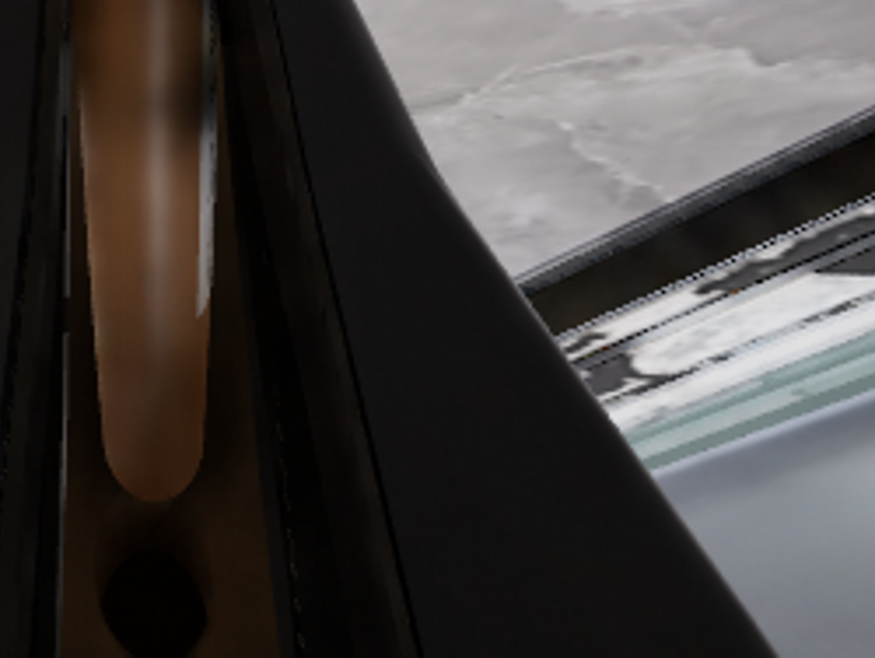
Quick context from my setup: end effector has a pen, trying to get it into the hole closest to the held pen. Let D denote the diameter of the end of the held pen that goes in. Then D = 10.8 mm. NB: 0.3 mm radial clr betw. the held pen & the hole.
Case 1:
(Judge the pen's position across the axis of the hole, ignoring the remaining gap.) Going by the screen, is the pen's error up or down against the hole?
The error is up on the screen.
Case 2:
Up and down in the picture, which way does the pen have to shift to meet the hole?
Down
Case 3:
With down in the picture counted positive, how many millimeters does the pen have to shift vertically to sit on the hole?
7 mm
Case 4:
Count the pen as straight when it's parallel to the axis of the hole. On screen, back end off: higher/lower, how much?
Higher, 12°
